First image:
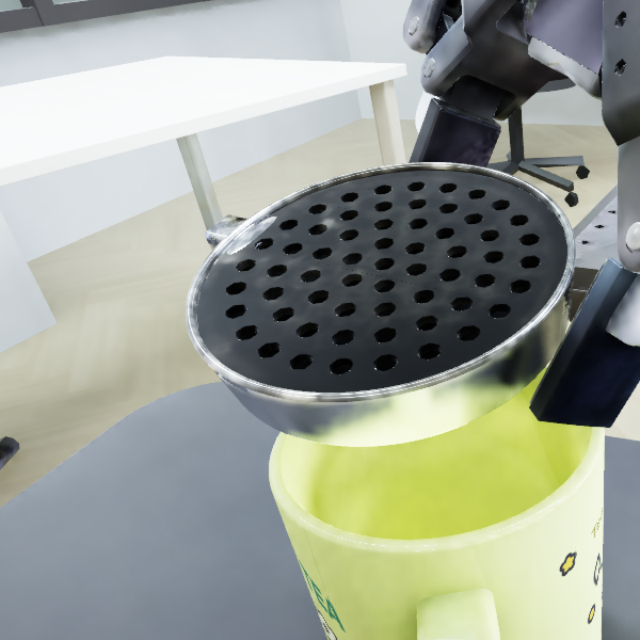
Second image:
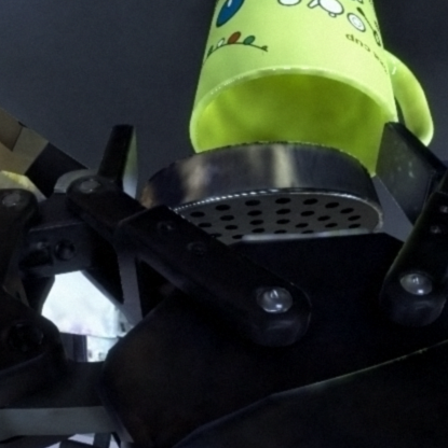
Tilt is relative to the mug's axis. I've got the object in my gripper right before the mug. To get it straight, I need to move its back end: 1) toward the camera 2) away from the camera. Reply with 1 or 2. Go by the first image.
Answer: 2
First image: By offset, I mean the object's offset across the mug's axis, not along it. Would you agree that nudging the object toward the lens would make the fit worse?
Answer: No
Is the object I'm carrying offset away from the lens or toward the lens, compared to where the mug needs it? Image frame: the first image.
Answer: It's offset away from the lens.
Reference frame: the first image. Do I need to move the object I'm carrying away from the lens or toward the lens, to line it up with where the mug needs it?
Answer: I need to move it toward the lens.
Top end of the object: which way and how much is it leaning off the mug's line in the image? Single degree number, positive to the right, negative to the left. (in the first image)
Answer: -4°
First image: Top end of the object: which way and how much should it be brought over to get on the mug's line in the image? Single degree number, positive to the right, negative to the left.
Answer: 4°
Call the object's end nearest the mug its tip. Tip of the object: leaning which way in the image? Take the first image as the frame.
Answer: Right
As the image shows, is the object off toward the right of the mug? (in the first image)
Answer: No
